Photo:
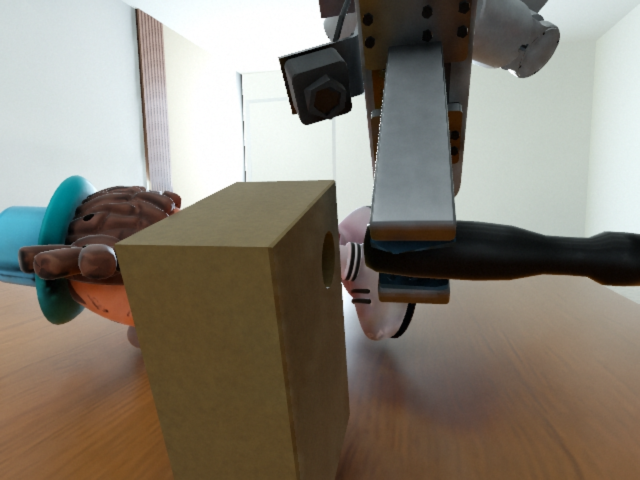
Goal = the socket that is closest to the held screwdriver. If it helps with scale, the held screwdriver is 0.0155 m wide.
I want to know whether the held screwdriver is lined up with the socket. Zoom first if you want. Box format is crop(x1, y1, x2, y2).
crop(220, 80, 530, 390)
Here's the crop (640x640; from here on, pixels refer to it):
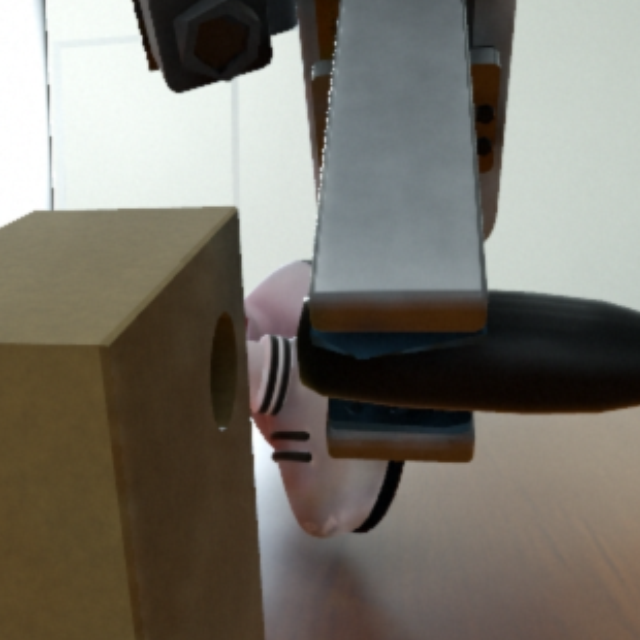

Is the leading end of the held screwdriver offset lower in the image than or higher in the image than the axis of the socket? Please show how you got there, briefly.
Leading end at [296, 339], socket at [224, 371]
Gap along the axis ≈ 10.2 mm
Pushed straight in, it lands at [222, 338]
Its miss has a component of 32.4 px toward the top of the picture
Scale that way ≈ 7.34 px/mm
Offset = 32.4 / 7.34 = 4.4 mm
Answer: Higher

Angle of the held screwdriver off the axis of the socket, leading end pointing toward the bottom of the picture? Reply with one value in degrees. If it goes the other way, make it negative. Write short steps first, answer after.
Leading end at [296, 339]
30 mm back along its center line: [538, 353]
If it were straight, that would be at [538, 343]
The difference has a component of 9.9 px toward the bottom of the picture
At about 8.11 px/mm, that's 9.9 / 8.11 = 1.2 mm
Its rear end leans asin(1.2 / 30) = 2° that way, so its leading end points toward the top of the picture
Answer: -2

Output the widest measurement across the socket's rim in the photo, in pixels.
118 px

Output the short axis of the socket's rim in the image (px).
27 px

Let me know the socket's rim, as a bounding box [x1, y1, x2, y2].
[210, 312, 237, 430]

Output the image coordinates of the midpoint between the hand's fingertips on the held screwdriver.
[397, 383]

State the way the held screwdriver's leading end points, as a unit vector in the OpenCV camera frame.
[-0.96, -0.05, 0.27]

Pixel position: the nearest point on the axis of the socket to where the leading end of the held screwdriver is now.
[298, 372]

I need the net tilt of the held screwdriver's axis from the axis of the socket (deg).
3°
